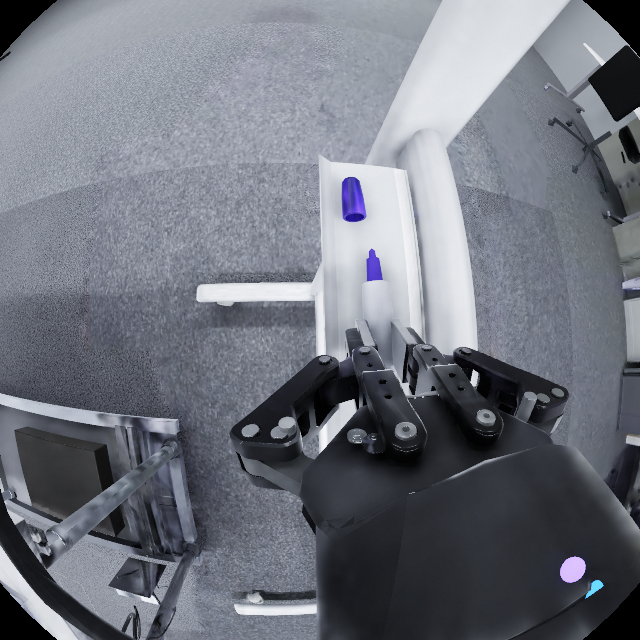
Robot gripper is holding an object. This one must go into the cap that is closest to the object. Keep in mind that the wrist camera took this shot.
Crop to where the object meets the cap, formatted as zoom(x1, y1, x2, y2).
zoom(310, 190, 410, 290)
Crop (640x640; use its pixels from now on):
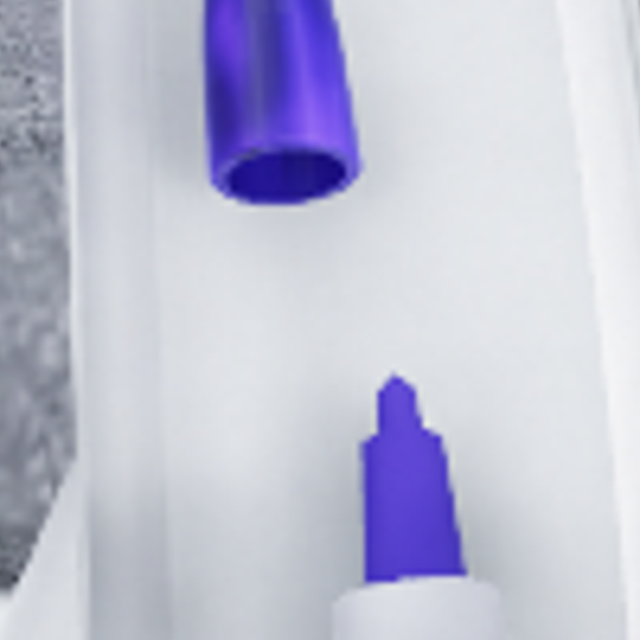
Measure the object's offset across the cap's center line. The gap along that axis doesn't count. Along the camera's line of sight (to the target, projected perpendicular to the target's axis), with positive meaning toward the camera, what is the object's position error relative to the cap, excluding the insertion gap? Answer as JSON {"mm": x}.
{"mm": -2.7}
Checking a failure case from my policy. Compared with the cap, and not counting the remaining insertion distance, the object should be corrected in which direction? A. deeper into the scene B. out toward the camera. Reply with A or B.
B
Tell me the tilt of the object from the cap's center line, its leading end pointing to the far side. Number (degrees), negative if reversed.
-1
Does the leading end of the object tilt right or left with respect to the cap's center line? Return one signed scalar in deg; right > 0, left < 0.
0
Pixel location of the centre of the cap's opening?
(286, 176)
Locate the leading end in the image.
(394, 371)
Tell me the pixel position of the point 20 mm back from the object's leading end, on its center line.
(415, 573)
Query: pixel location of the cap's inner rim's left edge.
(226, 182)
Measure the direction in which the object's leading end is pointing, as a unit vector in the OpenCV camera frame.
[-0.06, -0.99, 0.08]
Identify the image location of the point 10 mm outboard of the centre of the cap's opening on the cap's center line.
(295, 268)
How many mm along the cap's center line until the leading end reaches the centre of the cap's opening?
20.5 mm
